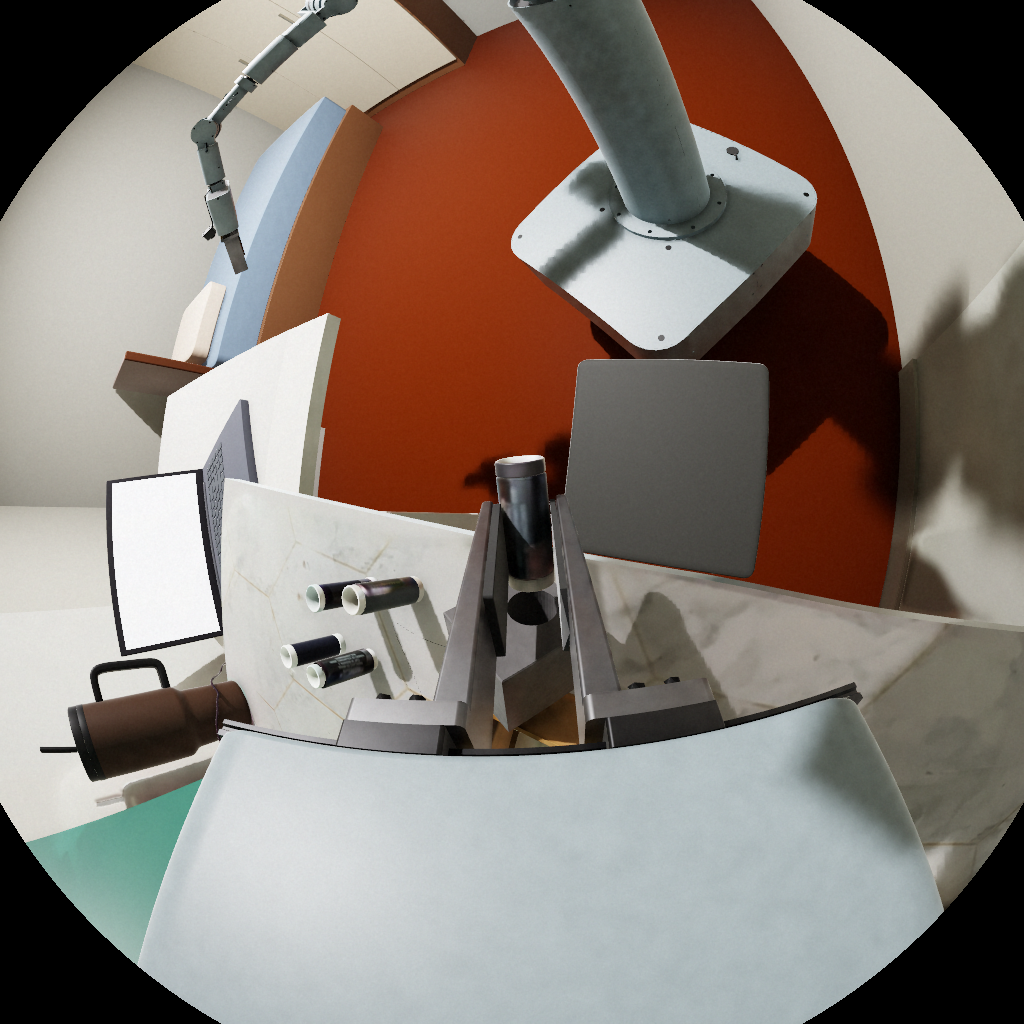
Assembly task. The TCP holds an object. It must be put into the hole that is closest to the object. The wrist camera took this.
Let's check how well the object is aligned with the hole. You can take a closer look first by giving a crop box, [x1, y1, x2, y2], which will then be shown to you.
[420, 430, 700, 710]
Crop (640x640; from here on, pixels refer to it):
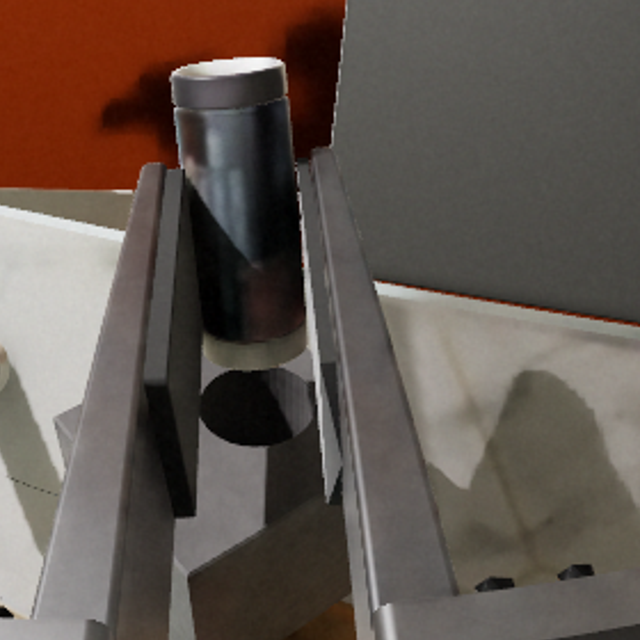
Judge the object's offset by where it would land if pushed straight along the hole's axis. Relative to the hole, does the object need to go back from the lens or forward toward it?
Back from the lens, 2.7 mm.
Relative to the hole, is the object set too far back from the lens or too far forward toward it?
Too far forward toward the lens, 2.7 mm.
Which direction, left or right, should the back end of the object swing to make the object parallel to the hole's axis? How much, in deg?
3.2° right
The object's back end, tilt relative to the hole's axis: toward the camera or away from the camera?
Away
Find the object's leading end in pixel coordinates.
(255, 347)
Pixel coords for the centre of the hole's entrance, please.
(257, 403)
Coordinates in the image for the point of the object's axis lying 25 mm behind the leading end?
(242, 218)
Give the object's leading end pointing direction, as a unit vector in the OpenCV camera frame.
[0.11, 0.96, 0.27]
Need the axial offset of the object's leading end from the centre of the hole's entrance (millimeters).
17.3
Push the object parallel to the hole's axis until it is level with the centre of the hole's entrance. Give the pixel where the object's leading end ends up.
(258, 413)
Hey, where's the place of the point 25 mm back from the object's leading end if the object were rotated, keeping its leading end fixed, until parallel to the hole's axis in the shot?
(251, 235)
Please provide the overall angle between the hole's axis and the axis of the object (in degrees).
16.3
